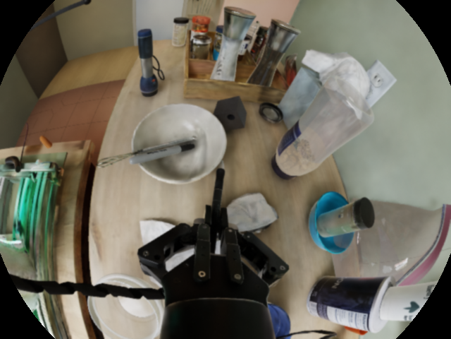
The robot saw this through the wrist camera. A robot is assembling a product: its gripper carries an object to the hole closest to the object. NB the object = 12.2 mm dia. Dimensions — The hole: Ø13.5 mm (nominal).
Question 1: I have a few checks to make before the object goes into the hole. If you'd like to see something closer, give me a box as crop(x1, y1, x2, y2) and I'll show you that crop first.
crop(160, 80, 290, 210)
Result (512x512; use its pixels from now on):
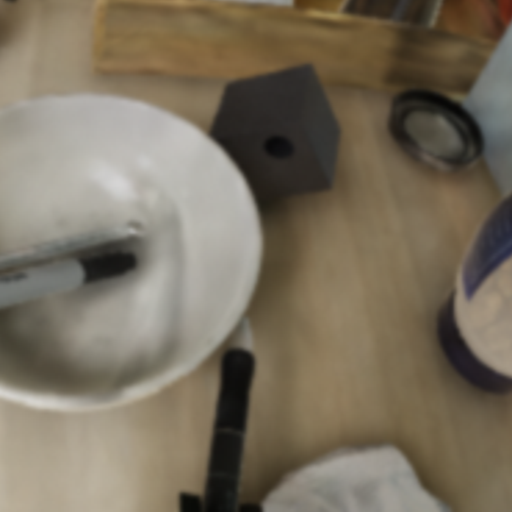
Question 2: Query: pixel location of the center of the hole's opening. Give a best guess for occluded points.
(279, 147)
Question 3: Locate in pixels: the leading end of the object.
(244, 318)
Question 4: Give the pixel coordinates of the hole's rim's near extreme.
(281, 136)
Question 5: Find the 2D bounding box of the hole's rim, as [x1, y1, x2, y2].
[264, 136, 294, 158]
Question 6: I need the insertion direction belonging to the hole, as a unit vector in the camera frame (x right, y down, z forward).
[0.17, -0.87, 0.47]
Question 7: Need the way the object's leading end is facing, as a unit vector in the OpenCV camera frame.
[0.11, -0.87, 0.47]
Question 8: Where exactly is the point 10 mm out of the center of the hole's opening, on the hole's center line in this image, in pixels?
(275, 163)
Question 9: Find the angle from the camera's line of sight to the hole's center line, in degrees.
44°
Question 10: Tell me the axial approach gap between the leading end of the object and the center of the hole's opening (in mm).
93 mm
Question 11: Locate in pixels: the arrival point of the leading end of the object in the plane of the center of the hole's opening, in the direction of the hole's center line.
(283, 141)
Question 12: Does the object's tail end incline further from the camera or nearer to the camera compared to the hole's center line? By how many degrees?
nearer, 1°
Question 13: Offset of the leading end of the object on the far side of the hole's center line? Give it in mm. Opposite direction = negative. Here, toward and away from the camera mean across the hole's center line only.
-4
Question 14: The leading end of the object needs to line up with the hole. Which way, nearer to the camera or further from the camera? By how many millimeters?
further, 4 mm
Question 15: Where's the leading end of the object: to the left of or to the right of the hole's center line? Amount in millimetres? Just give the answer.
right, 1 mm
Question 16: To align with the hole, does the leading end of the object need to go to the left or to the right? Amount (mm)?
left, 1 mm
